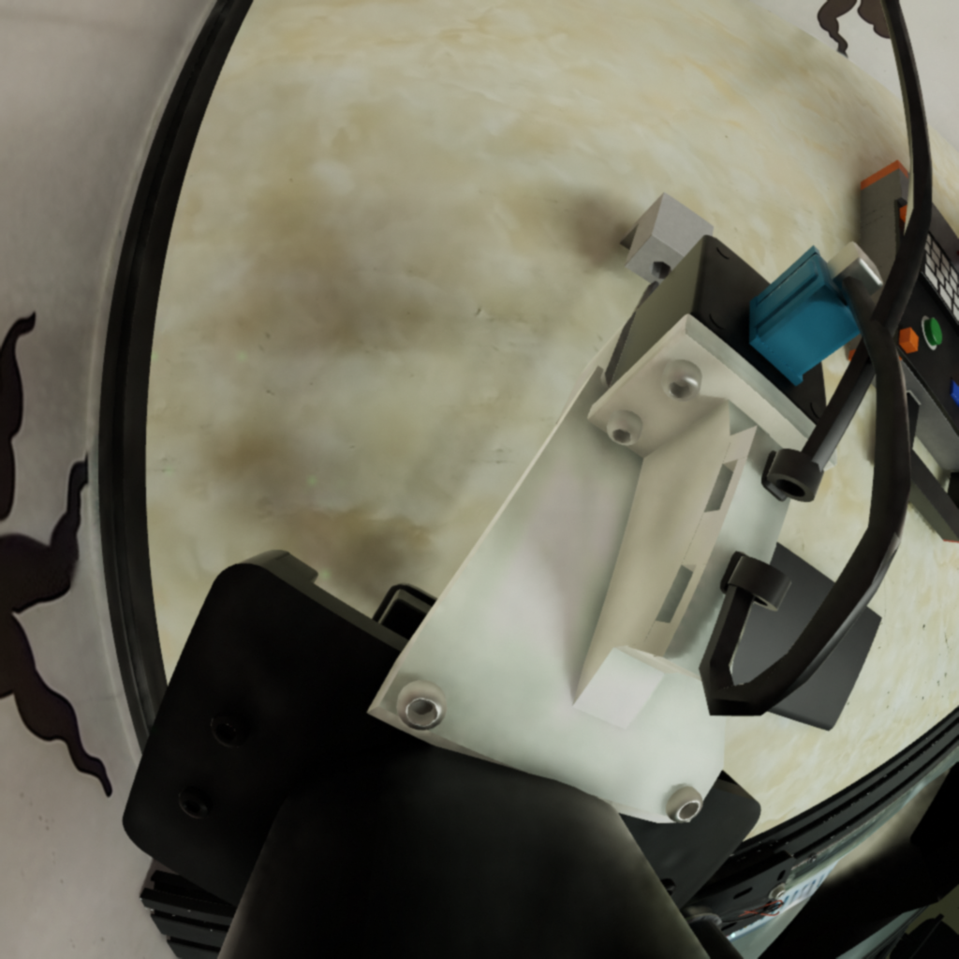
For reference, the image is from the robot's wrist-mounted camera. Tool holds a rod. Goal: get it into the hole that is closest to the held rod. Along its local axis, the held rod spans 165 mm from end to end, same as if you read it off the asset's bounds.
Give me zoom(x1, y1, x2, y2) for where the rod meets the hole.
zoom(620, 230, 720, 330)
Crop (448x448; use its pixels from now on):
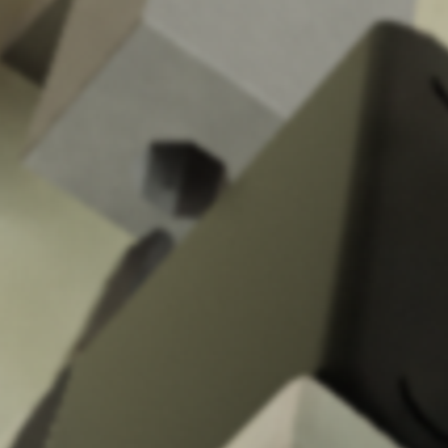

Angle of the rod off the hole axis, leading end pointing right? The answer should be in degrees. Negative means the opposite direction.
10

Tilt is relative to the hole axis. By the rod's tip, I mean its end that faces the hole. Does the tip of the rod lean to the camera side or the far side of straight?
It leans to the camera side, by 13°.

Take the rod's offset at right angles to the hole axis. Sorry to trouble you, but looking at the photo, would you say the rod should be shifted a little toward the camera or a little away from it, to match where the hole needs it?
toward

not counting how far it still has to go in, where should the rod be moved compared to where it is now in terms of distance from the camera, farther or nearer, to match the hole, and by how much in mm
nearer, 2.3 mm

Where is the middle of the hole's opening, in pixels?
(181, 180)

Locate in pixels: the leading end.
(165, 234)

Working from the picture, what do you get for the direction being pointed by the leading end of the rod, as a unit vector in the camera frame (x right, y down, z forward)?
[0.51, -0.86, 0.05]

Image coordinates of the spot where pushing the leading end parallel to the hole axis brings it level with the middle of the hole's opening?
(174, 198)
